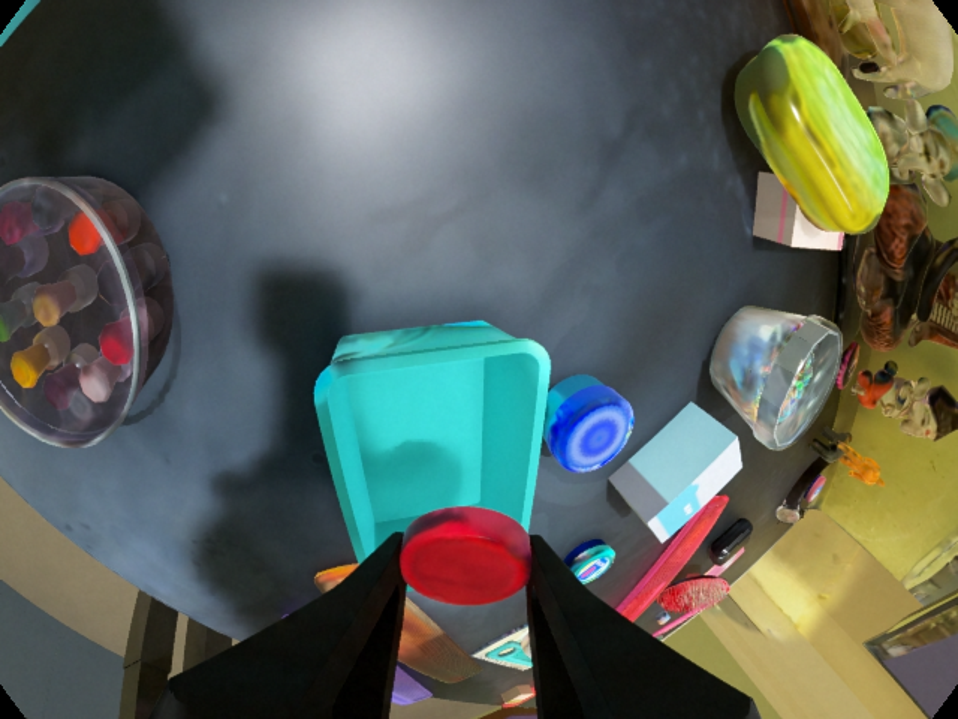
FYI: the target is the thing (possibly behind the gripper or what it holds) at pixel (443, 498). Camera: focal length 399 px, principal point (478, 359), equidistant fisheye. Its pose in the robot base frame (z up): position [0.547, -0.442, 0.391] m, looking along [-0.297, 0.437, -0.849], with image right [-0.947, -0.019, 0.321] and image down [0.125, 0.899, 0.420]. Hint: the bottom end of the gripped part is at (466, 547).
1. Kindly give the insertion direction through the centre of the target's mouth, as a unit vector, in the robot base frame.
[0.00, 0.00, -1.00]
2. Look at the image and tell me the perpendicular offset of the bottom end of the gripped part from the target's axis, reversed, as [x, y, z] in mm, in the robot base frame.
[-0.4, 6.3, 0.0]
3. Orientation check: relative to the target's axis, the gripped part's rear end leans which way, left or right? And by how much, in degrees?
18° left
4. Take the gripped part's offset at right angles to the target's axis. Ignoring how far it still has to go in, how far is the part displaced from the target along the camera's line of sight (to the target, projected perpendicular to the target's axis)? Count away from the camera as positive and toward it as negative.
-6.3 mm
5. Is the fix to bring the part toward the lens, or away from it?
Away from the lens, 6.3 mm.
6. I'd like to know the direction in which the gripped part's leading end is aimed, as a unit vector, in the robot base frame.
[-0.32, 0.00, -0.95]
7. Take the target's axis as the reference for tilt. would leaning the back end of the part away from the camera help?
yes
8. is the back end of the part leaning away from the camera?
no
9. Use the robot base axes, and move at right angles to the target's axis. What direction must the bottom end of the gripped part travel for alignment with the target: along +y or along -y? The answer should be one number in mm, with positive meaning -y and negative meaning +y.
-6.3
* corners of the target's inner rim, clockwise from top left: (323, 377), (541, 349), (516, 560), (377, 592)
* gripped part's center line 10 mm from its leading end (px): (465, 576)
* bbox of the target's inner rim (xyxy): [323, 349, 541, 592]
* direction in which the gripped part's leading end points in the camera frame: [0.00, -0.44, 0.90]
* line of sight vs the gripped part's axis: 53°
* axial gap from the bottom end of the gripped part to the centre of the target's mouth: 26.7 mm
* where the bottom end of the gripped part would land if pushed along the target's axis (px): (441, 484)
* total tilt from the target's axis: 19°
